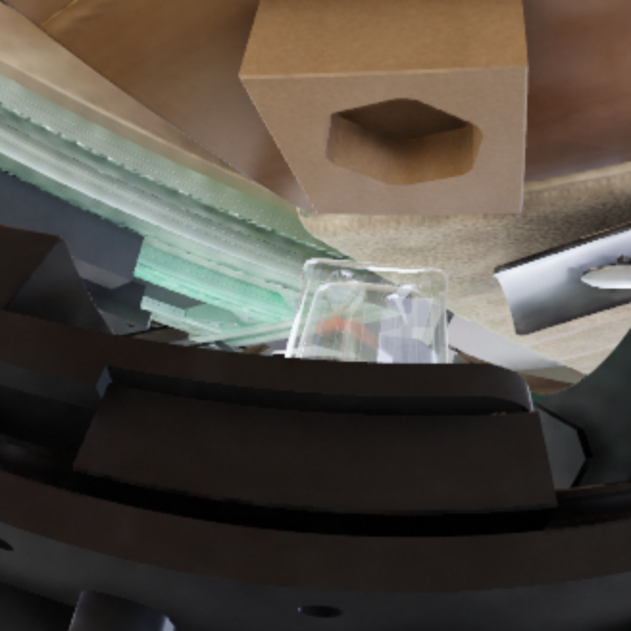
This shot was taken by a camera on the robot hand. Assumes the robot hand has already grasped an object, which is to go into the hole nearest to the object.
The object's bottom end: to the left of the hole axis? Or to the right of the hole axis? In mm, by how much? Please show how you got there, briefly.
Leading end at [376, 265], hole at [401, 146]
Gap along the axis ≈ 32.8 mm
Pushed straight in, it lands at [387, 153]
Its miss has a component of 12.9 px left
Scale that way ≈ 3.66 px/mm
Offset = 12.9 / 3.66 = 3.5 mm
Final answer: 3.5 mm left
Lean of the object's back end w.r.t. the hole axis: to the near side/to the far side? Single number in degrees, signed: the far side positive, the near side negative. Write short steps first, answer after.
If it were straight, the object would be seen about 70° from end-on
It's seen about 92° from end-on
Its back end leans 92 - 70 = 22° to the far side, so its leading end points to the near side
Final answer: 22
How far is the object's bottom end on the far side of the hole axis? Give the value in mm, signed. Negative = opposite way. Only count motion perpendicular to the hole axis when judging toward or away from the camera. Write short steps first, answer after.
Leading end at [376, 265], hole at [401, 146]
Gap along the axis ≈ 32.8 mm
Pushed straight in, it lands at [387, 153]
Its miss has a component of 8.1 px to the far side
Scale that way ≈ 1.83 px/mm
Offset = 8.1 / 1.83 = 4.4 mm
Final answer: 4.4
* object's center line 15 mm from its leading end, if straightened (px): [370, 321]
